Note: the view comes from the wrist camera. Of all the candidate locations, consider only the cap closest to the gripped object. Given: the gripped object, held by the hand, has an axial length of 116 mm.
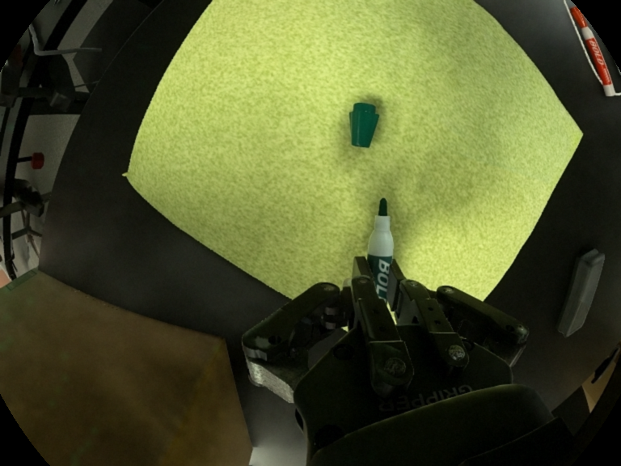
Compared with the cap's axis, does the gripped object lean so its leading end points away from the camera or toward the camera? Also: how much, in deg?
Hard to tell from this view: probably between 14° toward and 16° away. I'd look again from closer, or from another side.

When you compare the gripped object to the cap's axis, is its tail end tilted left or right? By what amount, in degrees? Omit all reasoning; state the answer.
7° right

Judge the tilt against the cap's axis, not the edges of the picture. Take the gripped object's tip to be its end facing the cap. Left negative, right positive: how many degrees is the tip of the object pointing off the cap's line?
-7°

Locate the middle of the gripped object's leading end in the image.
(383, 197)

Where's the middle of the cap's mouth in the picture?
(360, 146)

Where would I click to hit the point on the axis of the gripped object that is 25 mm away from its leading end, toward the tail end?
(381, 235)

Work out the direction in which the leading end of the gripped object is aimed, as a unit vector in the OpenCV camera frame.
[0.03, -0.99, -0.11]

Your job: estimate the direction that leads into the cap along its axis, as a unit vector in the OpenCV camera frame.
[0.10, -0.94, -0.33]

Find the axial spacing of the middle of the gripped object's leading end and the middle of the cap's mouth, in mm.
31.3

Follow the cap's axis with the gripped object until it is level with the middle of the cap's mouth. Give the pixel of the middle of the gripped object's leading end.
(390, 150)

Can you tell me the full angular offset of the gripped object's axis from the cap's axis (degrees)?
13
